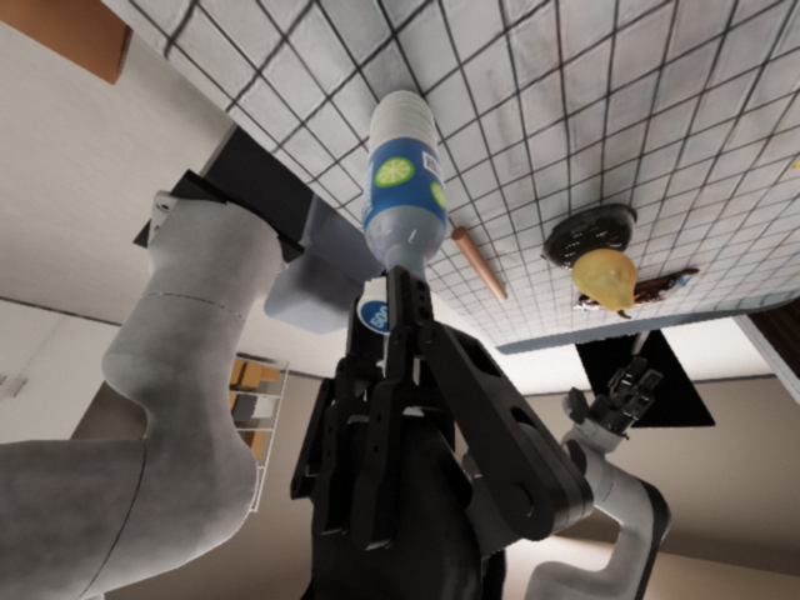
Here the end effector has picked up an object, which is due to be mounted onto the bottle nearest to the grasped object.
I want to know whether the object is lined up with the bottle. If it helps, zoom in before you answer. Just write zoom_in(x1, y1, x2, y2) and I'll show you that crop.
zoom_in(320, 230, 450, 360)
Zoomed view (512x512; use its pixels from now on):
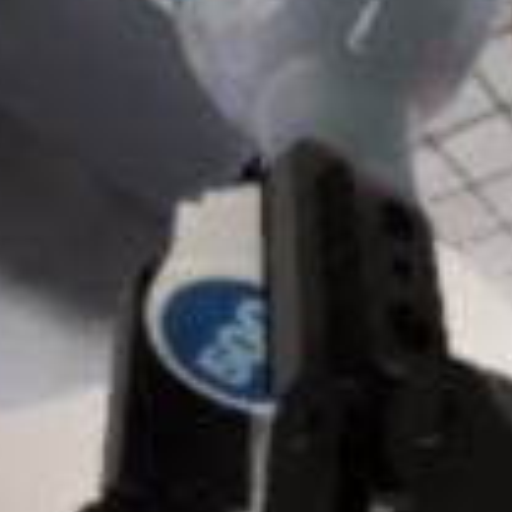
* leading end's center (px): (275, 267)
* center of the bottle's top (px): (339, 201)
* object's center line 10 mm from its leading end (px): (257, 310)
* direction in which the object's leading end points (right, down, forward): [0.24, -0.65, 0.72]
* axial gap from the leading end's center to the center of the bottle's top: 12 mm
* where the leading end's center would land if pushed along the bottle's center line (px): (277, 201)

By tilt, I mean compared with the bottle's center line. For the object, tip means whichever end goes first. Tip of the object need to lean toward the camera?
Yes

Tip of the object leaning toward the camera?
No

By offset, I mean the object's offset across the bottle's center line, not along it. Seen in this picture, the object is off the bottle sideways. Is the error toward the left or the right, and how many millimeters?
Toward the left, 10 mm

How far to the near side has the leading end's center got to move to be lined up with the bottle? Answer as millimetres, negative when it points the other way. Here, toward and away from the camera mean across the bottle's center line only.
0

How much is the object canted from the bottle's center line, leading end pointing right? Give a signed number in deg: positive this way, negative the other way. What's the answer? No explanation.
14

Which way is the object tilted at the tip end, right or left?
Right
